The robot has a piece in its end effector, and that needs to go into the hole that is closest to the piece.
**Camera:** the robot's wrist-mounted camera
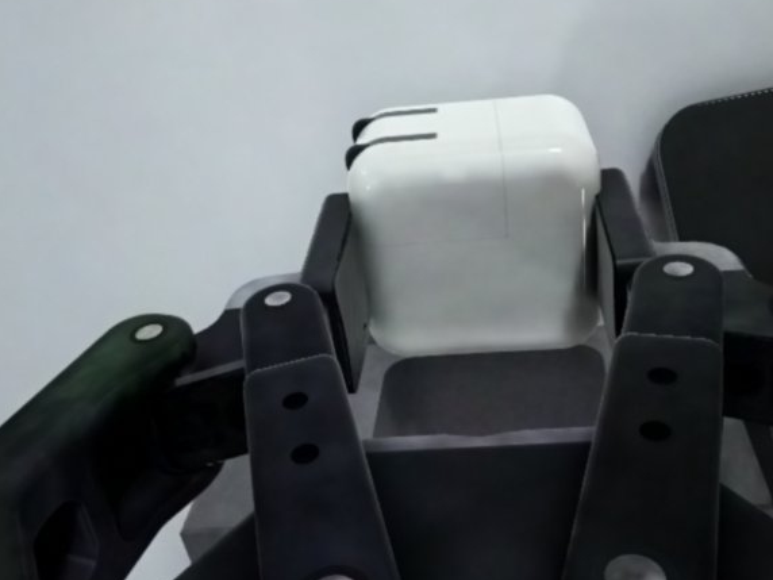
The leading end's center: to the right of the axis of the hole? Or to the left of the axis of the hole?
Right
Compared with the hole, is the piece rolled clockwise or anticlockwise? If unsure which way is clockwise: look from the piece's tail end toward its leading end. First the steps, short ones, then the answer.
Across its leading end, its midline runs from (390, 326) to (577, 315)
Matched to the hole, that would run from (391, 323) to (578, 318)
So it's rolled about 3° anticlockwise
So: Anticlockwise
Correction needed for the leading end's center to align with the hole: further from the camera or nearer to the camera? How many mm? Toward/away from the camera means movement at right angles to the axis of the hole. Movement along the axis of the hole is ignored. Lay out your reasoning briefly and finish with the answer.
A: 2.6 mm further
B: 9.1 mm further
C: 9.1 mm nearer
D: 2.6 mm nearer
Leading end at (483, 321), hole at (490, 396)
Gap along the axis ≈ 12.4 mm
Pushed straight in, it lands at (491, 368)
Its miss has a component of 27.8 px further from the camera
Scale that way ≈ 3.04 px/mm
Offset = 27.8 / 3.04 = 9.1 mm
So: C
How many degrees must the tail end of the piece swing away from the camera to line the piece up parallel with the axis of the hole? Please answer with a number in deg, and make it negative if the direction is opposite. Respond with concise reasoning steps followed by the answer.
If it were straight, the piece would be seen about 56° from end-on
It's seen about 55° from end-on
Its tail end leans 56 - 55 = 1° nearer to the camera, so its leading end points further from the camera
So: 1
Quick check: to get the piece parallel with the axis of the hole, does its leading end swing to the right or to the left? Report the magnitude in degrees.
Right, 4 degrees
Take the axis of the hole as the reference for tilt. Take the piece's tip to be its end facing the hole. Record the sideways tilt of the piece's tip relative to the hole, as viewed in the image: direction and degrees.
Left, 4°
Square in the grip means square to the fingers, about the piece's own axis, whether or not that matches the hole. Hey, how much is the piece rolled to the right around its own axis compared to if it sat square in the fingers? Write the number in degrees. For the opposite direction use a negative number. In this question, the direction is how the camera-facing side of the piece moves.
1
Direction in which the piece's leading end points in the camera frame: [0.12, 0.89, 0.45]
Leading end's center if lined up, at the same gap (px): (482, 347)
